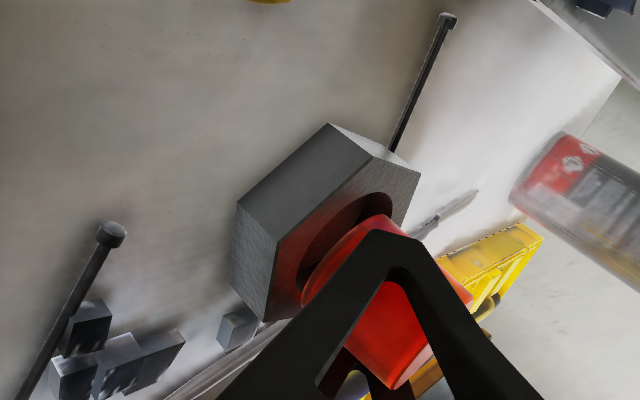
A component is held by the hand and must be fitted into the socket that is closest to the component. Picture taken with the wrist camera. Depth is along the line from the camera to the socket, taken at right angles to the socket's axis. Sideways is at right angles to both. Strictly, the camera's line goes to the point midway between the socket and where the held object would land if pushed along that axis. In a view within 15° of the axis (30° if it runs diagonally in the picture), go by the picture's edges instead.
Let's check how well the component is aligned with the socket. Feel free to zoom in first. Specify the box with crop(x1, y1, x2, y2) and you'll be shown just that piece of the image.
crop(230, 130, 470, 370)
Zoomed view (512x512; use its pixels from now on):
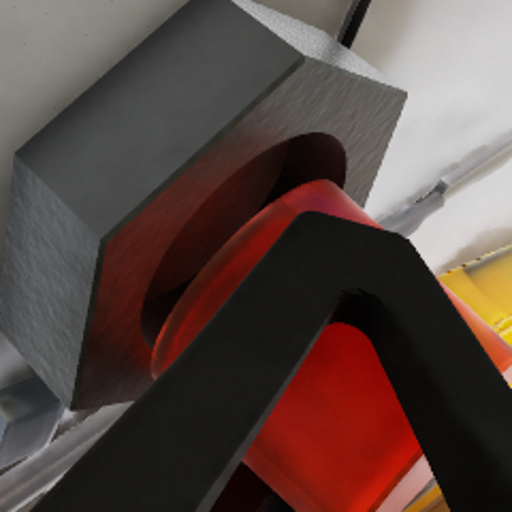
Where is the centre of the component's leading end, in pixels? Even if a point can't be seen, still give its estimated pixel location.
[248, 284]
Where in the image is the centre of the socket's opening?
[248, 247]
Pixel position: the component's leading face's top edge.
[336, 186]
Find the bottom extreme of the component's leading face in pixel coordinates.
[159, 382]
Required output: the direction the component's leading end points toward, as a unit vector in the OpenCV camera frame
[-0.68, -0.60, 0.41]
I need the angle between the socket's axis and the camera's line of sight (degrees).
66°
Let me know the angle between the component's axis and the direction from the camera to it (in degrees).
73°
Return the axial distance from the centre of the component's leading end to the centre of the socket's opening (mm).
1.9 mm
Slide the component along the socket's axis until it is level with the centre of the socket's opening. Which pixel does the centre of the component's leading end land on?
[239, 275]
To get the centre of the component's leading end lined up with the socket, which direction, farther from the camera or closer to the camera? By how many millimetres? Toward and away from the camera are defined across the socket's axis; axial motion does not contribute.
Closer, 4.0 mm
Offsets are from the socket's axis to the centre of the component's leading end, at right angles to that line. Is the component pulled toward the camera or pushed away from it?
pushed
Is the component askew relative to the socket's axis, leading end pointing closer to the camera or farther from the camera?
Closer
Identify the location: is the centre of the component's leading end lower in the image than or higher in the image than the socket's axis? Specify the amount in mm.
Lower, 3.7 mm
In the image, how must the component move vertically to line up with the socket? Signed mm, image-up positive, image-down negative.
+3.7 mm
